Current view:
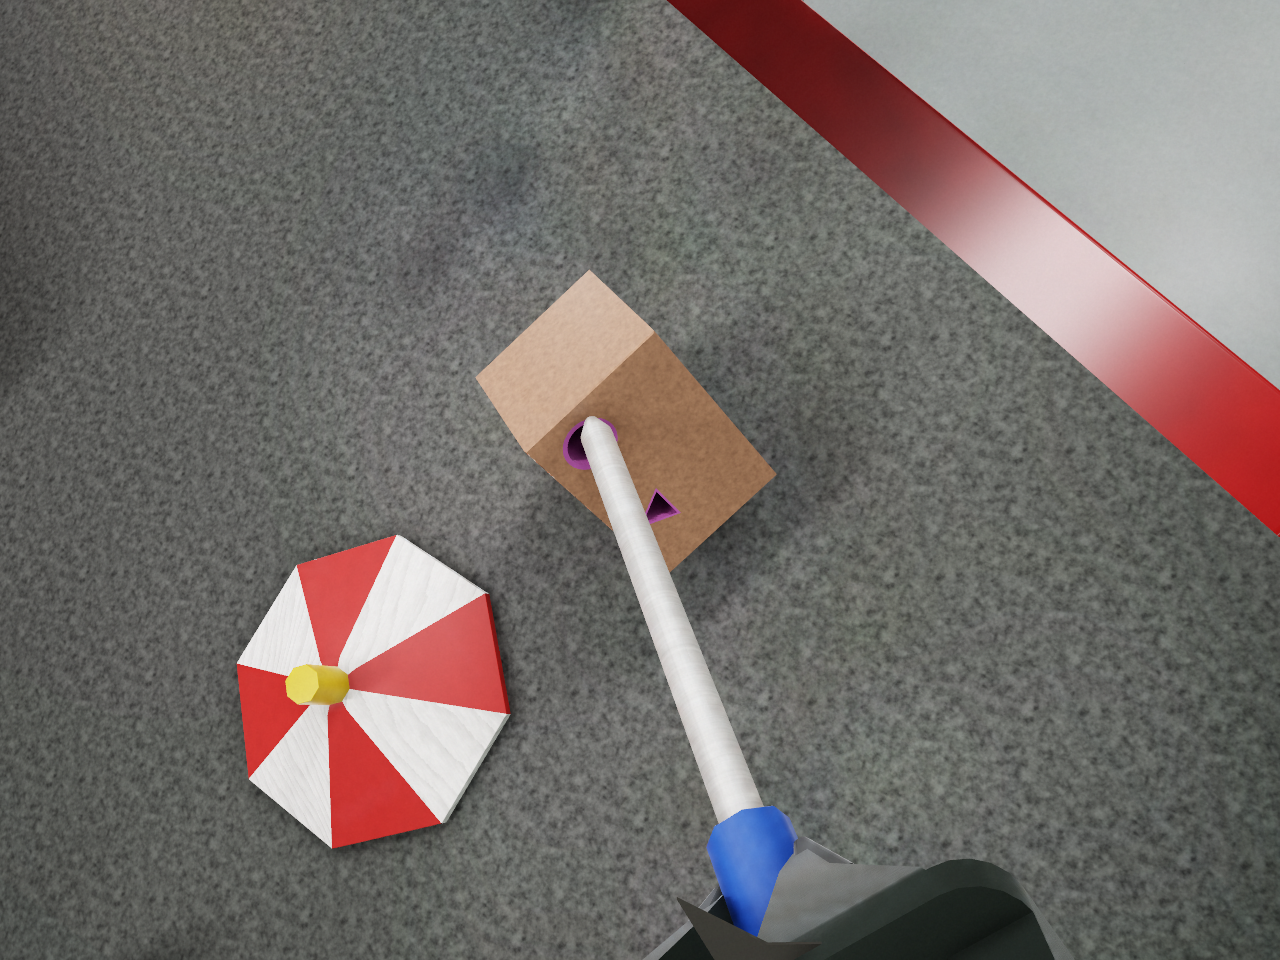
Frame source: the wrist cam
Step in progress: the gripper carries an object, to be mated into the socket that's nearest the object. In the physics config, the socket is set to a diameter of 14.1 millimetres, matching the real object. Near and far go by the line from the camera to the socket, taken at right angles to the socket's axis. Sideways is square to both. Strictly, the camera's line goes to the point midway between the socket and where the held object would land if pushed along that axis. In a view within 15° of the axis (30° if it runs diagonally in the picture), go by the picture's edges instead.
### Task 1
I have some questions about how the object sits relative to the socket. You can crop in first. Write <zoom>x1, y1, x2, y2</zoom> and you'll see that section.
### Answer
<zoom>520, 330, 690, 500</zoom>
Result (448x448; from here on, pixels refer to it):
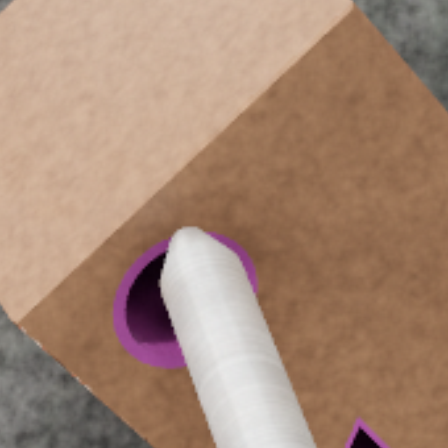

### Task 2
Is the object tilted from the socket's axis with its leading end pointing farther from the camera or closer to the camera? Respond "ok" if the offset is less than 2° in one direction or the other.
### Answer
ok

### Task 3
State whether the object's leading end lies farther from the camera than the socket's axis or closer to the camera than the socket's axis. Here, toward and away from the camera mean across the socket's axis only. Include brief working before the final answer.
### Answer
Leading end at [187, 241], socket at [185, 300]
Gap along the axis ≈ 2.1 mm
Pushed straight in, it lands at [180, 231]
Its miss has a component of 57.4 px closer to the camera
Scale that way ≈ 7.47 px/mm
Offset = 57.4 / 7.47 = 7.7 mm
So: Closer

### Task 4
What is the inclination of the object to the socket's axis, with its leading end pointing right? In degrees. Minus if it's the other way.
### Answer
11

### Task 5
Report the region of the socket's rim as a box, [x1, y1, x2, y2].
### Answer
[125, 243, 245, 356]

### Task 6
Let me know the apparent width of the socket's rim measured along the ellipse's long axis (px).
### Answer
129

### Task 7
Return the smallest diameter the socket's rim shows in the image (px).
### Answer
103

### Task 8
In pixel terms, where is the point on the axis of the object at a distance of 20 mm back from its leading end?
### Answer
[230, 354]

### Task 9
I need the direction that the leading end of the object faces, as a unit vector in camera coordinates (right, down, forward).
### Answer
[-0.25, -0.61, 0.75]

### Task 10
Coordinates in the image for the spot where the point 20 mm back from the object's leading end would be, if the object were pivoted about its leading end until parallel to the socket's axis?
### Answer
[260, 331]
